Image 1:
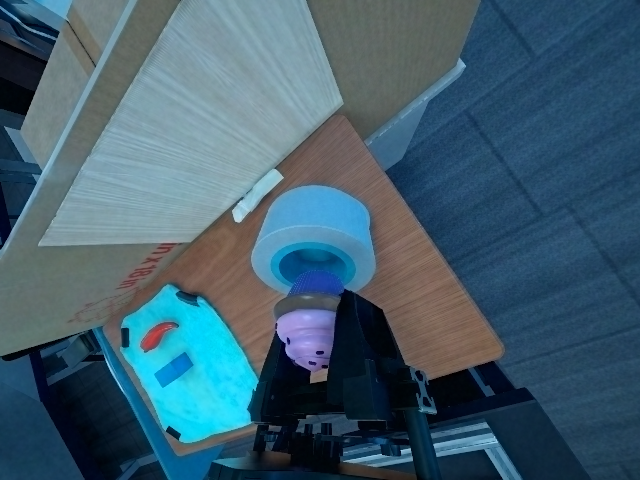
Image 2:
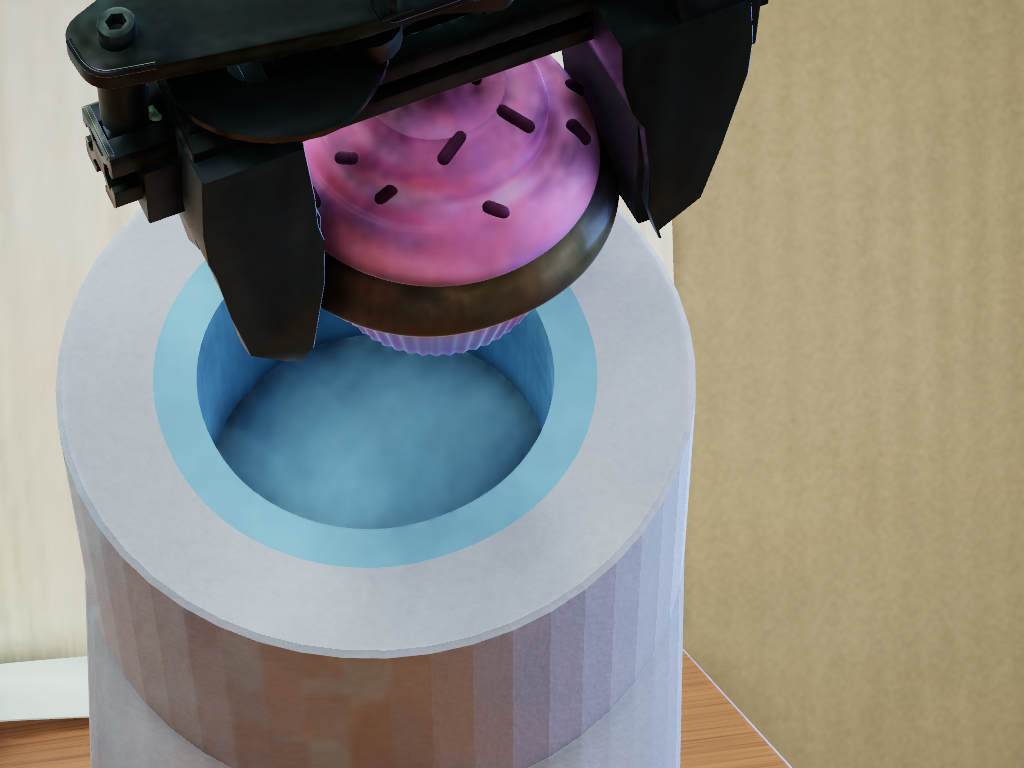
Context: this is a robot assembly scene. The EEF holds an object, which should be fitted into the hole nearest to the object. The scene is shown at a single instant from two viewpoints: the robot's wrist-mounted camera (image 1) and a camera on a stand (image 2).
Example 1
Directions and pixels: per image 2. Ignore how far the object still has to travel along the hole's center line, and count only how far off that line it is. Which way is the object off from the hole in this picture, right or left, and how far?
Right, 9.4 mm
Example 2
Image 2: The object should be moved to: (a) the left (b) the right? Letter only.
a
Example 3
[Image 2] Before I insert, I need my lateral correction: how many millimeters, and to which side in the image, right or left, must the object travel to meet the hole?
9.4 mm, left
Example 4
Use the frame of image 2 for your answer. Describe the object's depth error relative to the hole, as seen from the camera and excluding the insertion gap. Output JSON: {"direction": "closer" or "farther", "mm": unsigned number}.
{"direction": "farther", "mm": 6.8}
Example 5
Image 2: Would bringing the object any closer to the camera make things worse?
No
